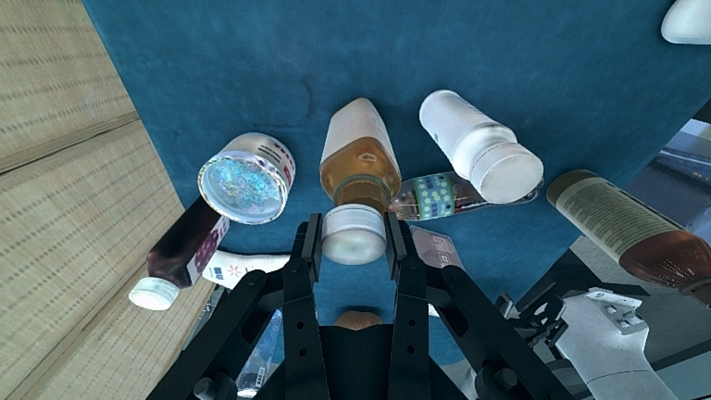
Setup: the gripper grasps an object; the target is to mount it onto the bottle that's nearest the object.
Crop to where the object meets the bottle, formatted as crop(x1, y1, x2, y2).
crop(300, 160, 410, 270)
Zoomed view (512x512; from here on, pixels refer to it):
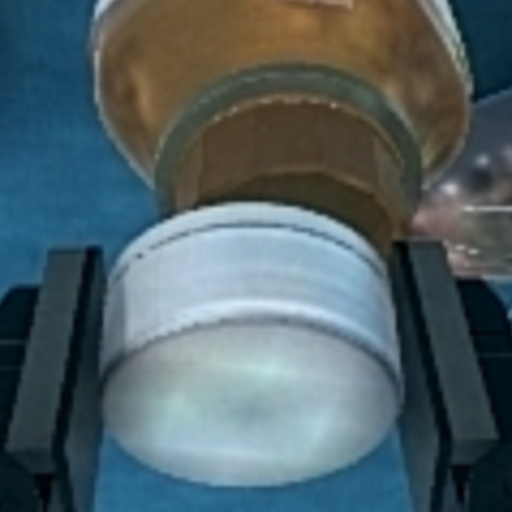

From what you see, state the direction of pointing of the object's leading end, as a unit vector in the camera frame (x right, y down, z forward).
[-0.02, -0.71, 0.71]

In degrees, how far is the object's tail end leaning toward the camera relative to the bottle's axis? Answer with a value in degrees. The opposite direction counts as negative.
-7.5

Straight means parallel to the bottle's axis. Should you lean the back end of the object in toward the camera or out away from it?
toward

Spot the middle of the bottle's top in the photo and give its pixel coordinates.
(293, 259)

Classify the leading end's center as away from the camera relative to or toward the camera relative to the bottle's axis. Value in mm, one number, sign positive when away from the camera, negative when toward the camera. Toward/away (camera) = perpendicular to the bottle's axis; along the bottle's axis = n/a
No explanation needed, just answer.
4

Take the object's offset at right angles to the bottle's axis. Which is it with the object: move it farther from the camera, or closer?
Move it closer to the camera, 4 mm.

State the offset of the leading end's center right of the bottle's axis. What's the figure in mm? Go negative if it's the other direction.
-7

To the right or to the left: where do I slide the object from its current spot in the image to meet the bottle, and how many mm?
To the right, 7 mm

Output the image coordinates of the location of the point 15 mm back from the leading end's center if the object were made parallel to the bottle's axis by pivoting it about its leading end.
(249, 379)

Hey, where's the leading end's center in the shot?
(248, 301)

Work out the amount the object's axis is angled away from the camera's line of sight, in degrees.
51.2°

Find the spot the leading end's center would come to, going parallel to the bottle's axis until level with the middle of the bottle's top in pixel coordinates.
(248, 279)

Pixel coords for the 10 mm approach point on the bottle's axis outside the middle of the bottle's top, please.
(296, 307)

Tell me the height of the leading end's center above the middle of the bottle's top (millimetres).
5 mm
